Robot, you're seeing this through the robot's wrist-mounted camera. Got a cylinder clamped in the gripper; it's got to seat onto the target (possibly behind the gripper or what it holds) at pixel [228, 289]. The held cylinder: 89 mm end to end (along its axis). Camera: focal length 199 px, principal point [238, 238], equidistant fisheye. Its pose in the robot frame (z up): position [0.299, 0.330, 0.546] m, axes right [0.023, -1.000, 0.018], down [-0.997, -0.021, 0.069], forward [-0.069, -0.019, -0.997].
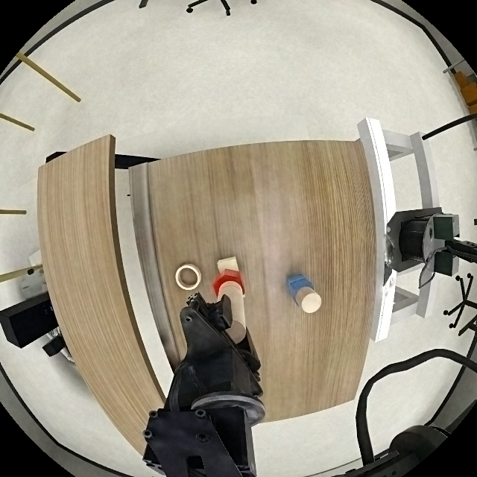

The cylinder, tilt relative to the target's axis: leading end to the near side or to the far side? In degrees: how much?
Near side, 4°
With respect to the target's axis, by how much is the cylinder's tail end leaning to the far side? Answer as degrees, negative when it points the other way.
4
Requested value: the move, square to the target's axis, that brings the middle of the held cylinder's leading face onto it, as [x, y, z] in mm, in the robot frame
[-0.2, 2.6, 0.0]
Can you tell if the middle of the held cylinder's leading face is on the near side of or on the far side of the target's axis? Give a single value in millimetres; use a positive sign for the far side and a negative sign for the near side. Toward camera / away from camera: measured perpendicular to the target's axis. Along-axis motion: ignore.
0
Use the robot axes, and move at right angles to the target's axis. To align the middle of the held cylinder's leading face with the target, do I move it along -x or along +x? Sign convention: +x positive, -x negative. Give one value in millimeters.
0
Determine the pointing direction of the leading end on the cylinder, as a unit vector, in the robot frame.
[0.08, 0.00, -1.00]
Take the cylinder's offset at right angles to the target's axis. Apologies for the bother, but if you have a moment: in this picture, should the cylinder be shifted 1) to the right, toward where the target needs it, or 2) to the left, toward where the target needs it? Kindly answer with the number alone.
2
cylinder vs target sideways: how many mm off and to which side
3 mm, right
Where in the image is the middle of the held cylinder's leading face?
[230, 291]
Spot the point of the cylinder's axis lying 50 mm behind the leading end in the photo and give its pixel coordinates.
[229, 310]
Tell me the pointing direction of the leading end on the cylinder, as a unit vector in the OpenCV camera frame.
[-0.01, -0.15, 0.99]
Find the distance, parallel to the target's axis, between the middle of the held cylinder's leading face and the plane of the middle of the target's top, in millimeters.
Hard to tell from this far: about 0 to 14 mm. A closer look would settle it.
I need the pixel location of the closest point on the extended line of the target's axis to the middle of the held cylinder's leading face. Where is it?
[228, 291]
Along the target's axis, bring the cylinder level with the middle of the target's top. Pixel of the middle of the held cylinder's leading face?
[230, 289]
